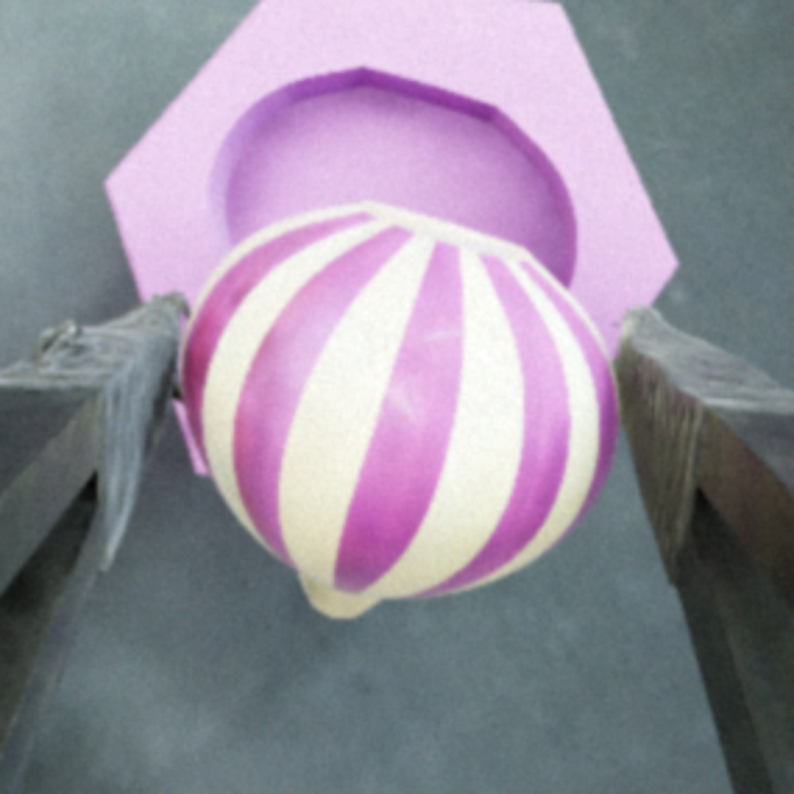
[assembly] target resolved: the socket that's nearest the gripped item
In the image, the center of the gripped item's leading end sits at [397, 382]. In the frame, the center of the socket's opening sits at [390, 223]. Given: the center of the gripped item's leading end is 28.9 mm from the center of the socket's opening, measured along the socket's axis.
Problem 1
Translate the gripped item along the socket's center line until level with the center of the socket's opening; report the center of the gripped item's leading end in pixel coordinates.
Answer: [399, 367]

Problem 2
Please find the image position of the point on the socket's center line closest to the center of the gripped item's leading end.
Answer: [386, 209]

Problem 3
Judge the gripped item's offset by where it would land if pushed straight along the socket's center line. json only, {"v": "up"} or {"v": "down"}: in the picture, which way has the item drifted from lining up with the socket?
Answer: {"v": "down"}

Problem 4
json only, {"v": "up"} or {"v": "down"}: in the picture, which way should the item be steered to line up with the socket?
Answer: {"v": "up"}

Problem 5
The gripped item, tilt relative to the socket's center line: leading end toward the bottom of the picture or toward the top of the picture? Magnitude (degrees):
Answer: 11° up
